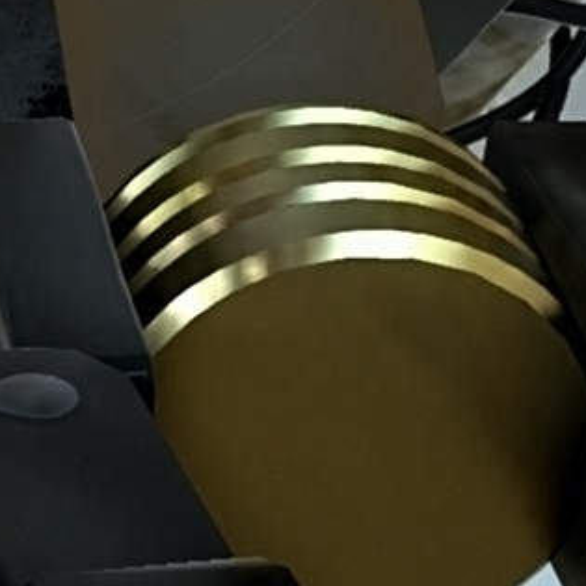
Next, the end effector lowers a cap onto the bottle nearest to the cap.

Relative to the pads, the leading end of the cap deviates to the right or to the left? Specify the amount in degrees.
0°
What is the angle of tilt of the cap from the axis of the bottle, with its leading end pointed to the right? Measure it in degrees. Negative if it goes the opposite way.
-4
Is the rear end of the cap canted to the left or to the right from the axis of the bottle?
right
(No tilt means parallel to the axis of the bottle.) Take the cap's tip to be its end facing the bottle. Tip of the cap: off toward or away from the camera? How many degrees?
Away, 31°
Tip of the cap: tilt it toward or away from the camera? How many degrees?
Toward, 31°
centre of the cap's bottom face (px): [298, 309]
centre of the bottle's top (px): [261, 143]
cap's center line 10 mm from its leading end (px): [328, 398]
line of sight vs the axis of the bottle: 62°
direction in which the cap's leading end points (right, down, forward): [-0.02, -0.43, 0.90]
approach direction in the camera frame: [-0.08, -0.83, 0.55]
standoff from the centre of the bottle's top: 12 mm
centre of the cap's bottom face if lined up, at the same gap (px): [295, 306]
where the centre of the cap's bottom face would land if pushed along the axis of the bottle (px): [264, 146]
